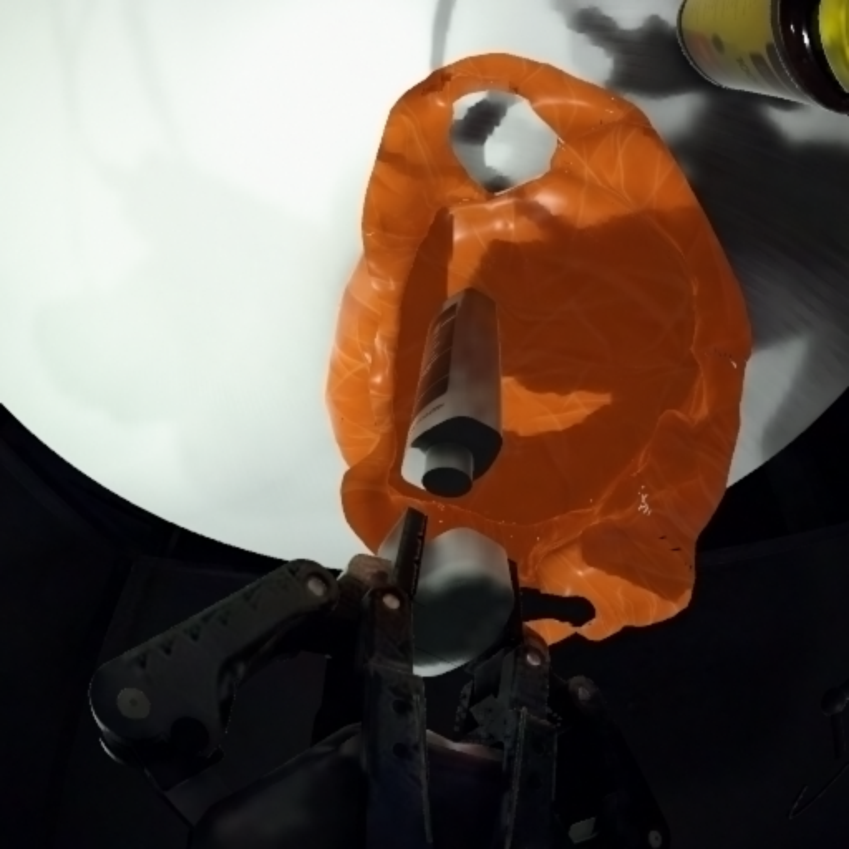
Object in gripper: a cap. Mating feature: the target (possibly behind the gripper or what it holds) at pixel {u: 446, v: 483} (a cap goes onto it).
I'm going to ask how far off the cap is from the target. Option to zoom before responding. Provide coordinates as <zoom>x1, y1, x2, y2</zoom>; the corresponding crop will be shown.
<zoom>270, 370, 590, 690</zoom>
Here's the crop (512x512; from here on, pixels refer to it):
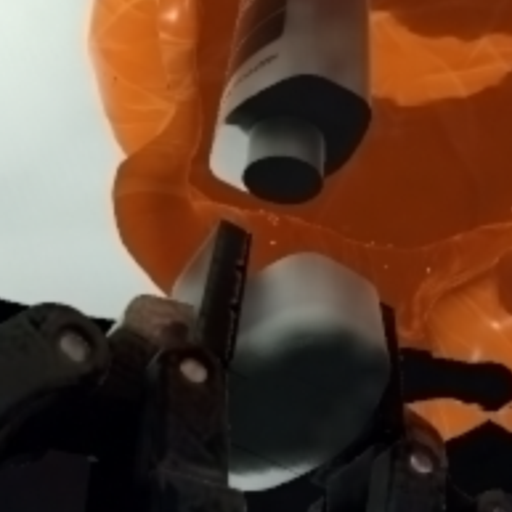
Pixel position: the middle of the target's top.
[282, 182]
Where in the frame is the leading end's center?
[278, 344]
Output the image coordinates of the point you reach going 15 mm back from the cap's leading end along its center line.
[277, 396]
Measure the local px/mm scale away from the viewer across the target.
2.7
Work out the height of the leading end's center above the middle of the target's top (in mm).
37
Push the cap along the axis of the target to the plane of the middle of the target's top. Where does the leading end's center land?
[292, 196]
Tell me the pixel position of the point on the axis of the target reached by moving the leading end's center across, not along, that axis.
[266, 332]
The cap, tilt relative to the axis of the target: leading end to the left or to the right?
left
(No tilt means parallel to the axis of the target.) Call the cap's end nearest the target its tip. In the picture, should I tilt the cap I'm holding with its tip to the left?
No
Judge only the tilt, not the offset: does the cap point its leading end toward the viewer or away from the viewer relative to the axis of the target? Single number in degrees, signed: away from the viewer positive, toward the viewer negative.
26.2
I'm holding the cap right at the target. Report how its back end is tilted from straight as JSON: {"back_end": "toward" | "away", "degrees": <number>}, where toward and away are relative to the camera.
{"back_end": "toward", "degrees": 26.2}
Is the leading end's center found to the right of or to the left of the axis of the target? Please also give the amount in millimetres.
2 mm right
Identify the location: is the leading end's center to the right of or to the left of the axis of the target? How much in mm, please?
2 mm right
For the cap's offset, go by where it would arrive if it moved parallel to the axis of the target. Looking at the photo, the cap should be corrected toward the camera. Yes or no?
Yes
